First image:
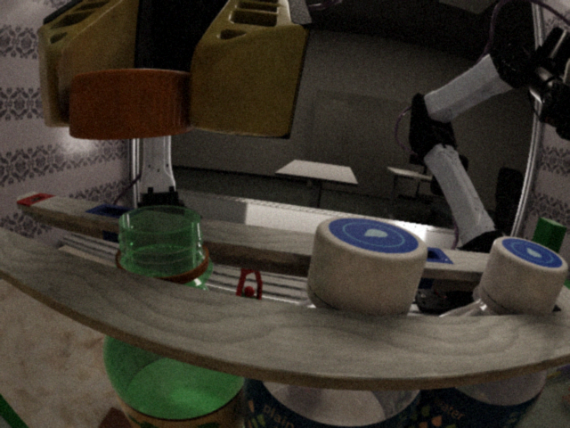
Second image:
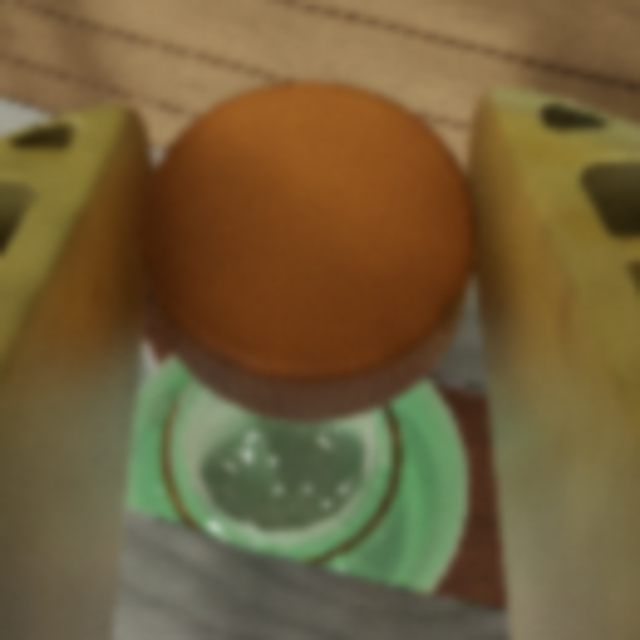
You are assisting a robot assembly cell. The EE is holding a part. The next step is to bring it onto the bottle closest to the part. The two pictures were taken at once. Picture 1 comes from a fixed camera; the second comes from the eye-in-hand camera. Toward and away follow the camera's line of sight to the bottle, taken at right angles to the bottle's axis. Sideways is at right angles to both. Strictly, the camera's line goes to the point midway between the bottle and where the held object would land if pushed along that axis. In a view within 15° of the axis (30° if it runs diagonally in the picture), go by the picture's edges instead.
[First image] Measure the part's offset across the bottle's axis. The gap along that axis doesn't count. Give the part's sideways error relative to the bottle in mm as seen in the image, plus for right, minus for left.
-7.1 mm
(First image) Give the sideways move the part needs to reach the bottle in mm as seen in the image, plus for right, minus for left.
+7.1 mm
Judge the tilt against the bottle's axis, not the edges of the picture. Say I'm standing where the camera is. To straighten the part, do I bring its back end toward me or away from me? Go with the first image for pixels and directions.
Away
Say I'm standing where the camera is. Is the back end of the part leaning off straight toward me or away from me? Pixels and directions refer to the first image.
Toward
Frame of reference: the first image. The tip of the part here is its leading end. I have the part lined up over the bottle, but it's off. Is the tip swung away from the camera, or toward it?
Away from the camera.
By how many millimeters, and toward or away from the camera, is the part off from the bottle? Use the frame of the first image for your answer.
11.3 mm toward the camera.
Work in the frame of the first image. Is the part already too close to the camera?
Yes
